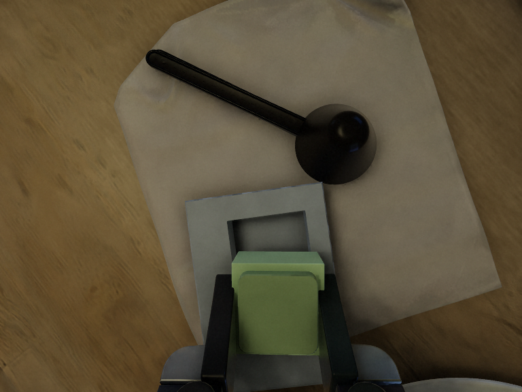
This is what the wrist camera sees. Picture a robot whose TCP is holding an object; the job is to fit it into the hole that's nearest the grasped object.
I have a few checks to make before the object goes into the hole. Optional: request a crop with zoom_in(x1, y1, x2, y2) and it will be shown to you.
zoom_in(180, 142, 430, 392)
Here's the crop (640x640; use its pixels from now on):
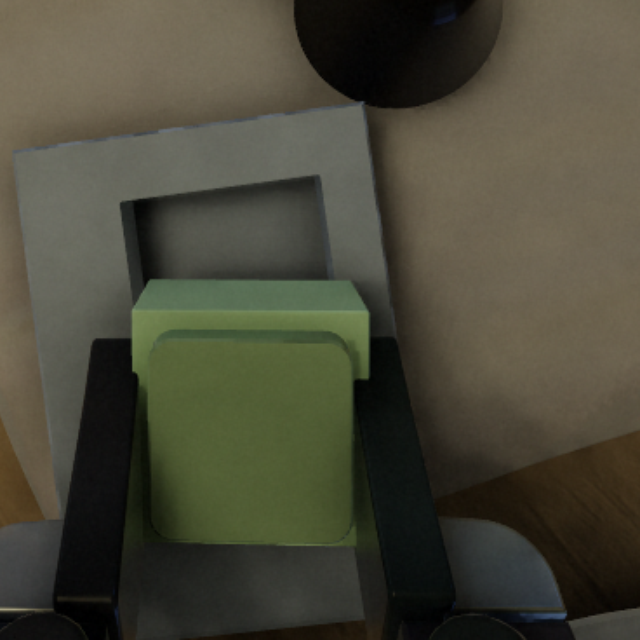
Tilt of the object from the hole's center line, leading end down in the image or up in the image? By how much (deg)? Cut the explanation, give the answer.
Up, 2.9°
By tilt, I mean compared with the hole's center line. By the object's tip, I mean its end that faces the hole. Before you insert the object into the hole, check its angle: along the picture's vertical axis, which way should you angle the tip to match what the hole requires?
Down
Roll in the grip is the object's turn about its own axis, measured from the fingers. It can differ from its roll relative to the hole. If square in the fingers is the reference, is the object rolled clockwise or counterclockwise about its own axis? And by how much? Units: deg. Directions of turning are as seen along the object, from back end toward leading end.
Clockwise, 1.0°
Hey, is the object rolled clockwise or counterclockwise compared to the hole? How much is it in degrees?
Clockwise, 7.7°
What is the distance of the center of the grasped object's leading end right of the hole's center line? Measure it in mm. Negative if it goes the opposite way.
2.8
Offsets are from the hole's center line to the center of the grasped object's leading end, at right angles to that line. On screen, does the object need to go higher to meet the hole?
Yes
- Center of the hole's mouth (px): (232, 289)
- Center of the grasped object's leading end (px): (249, 380)
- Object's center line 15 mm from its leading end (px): (249, 415)
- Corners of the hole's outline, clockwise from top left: (119, 201), (320, 174), (348, 379), (146, 404)
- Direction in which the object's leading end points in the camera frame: [0.05, -0.03, 1.00]
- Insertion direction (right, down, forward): [0.05, 0.02, 1.00]
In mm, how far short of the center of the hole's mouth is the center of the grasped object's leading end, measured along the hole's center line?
Can't tell exactly when looking along the axis: roughly 0 to 7 mm. A side view would settle it.
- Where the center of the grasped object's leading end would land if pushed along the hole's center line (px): (249, 372)
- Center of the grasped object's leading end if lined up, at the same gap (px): (232, 294)
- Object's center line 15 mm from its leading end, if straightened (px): (249, 410)
